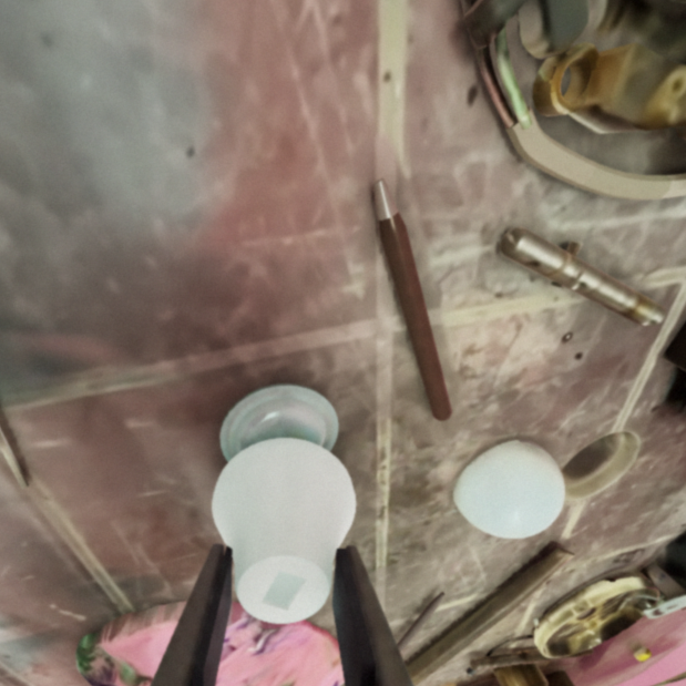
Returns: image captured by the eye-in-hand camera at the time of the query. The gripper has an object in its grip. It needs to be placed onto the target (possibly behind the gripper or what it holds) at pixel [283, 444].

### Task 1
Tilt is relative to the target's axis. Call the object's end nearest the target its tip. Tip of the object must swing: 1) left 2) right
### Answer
1
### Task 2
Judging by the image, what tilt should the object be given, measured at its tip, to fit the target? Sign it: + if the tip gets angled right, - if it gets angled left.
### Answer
-7.9°
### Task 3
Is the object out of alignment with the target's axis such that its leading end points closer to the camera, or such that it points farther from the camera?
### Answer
Farther
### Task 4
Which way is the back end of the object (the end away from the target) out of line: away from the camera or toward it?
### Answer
Toward it
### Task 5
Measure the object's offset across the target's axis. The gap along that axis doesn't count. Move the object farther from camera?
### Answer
No
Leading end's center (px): (285, 497)
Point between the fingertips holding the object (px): (284, 575)
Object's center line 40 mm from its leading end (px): (283, 572)
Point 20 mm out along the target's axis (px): (292, 479)
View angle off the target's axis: 40.8°
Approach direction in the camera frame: [-0.23, -0.53, 0.81]
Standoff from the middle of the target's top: 8.8 mm
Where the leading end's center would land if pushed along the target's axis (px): (281, 482)
